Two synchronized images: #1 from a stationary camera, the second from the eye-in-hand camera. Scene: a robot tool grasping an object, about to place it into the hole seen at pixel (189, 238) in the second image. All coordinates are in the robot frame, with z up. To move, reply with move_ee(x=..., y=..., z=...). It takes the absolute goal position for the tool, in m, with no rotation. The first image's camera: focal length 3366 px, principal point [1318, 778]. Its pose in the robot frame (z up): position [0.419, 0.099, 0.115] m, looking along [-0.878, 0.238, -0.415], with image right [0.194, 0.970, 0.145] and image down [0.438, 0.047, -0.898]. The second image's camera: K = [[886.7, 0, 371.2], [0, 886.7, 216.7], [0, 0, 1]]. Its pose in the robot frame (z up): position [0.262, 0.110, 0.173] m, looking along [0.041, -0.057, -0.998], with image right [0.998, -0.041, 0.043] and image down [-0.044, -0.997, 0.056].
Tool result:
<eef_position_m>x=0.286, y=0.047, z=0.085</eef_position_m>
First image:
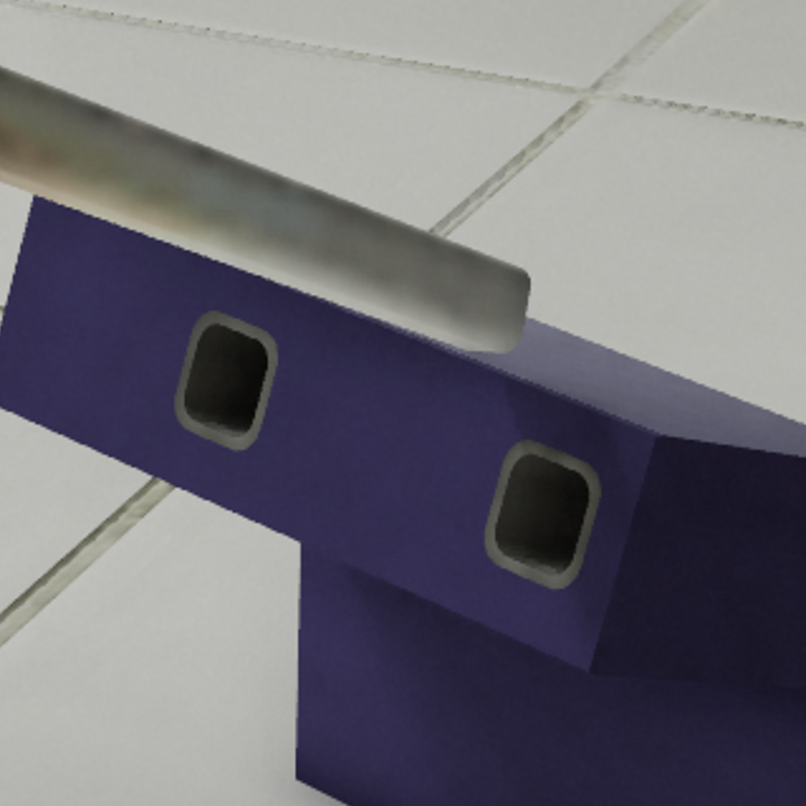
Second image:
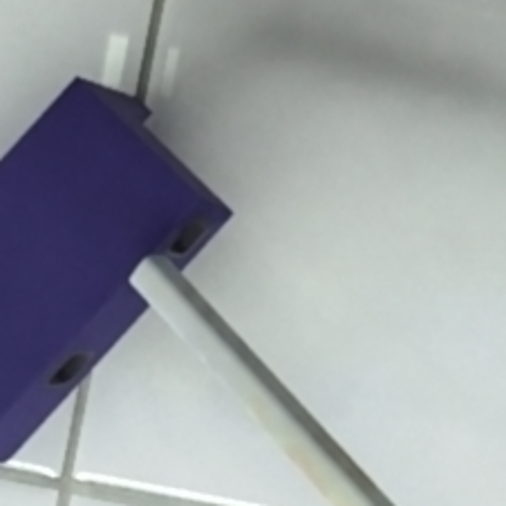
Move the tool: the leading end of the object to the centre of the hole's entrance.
move_ee(x=0.290, y=0.050, z=0.075)
